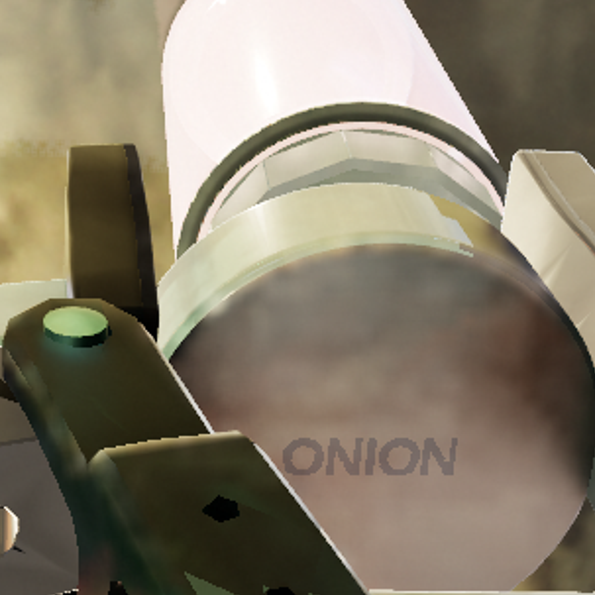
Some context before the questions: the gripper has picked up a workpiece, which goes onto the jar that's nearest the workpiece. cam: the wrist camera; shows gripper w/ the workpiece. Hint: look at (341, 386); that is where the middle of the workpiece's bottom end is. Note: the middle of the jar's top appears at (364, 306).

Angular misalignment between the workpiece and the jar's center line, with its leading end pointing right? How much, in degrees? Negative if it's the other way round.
-3.7
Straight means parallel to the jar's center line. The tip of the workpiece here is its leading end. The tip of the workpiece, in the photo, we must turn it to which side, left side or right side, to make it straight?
right
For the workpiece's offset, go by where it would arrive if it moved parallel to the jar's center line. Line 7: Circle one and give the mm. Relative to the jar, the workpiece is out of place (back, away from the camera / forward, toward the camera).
Forward, toward the camera, 7.6 mm
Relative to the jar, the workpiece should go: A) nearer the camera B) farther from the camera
B
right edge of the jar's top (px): (524, 264)
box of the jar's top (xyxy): [203, 158, 524, 443]
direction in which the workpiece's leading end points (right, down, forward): [-0.04, -0.38, 0.93]
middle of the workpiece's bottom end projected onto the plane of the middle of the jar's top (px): (309, 261)
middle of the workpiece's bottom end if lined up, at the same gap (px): (405, 438)
